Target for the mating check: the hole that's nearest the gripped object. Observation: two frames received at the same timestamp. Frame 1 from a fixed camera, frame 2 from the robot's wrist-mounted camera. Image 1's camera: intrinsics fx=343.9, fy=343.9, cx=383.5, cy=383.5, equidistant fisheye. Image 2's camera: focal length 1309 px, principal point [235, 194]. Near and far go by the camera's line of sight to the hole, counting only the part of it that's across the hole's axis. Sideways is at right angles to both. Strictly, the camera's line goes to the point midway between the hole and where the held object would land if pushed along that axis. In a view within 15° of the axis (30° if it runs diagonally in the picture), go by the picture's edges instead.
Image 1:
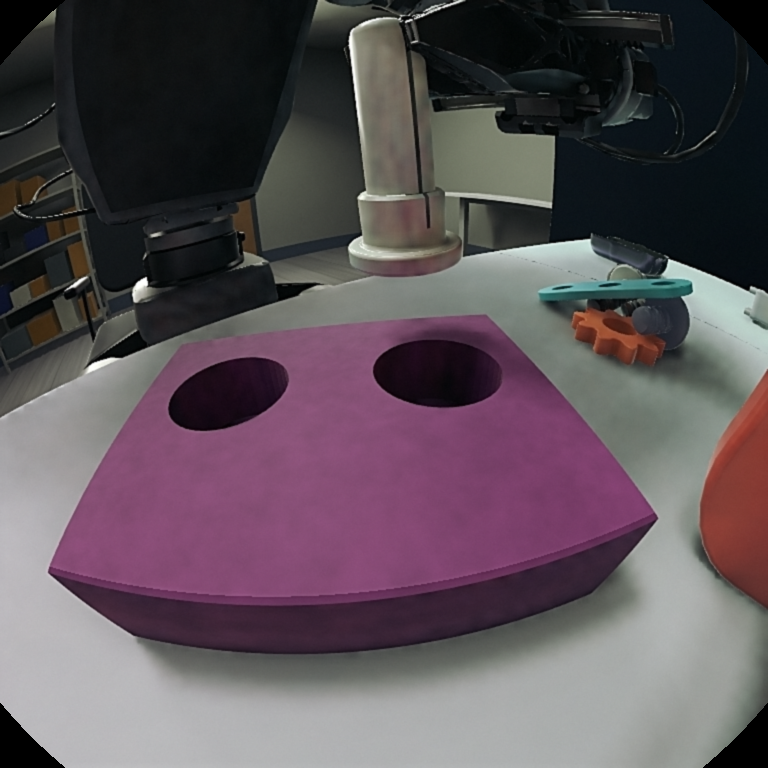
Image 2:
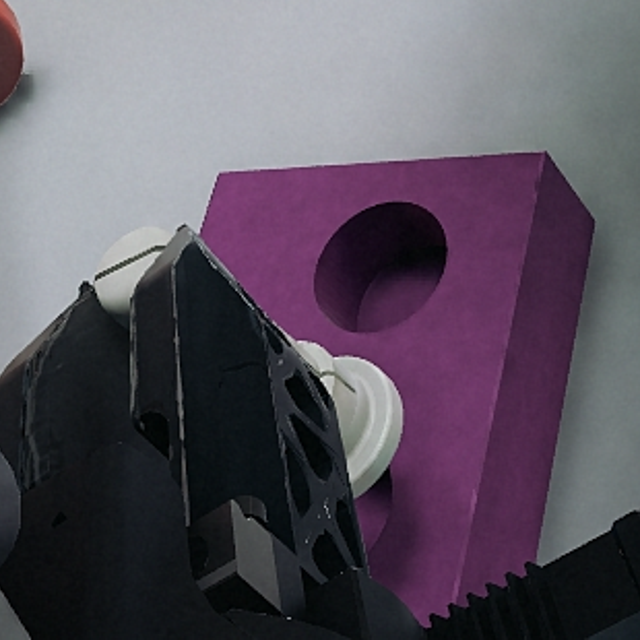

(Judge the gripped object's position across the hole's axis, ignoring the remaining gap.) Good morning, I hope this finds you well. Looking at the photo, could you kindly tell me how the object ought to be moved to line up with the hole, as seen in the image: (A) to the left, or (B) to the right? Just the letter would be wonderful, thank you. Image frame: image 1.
B
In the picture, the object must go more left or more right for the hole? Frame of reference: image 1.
More right
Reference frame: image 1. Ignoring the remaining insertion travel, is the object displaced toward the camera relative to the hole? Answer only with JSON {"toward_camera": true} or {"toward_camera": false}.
{"toward_camera": false}
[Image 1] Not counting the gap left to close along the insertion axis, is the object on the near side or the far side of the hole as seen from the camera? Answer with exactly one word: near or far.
far
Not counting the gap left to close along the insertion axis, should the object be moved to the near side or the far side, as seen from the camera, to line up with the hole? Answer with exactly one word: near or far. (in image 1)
near
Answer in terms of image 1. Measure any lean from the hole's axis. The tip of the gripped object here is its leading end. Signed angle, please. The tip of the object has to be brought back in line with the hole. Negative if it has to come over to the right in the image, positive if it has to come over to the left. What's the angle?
3°
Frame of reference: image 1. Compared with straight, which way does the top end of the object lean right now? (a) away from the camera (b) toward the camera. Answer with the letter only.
b
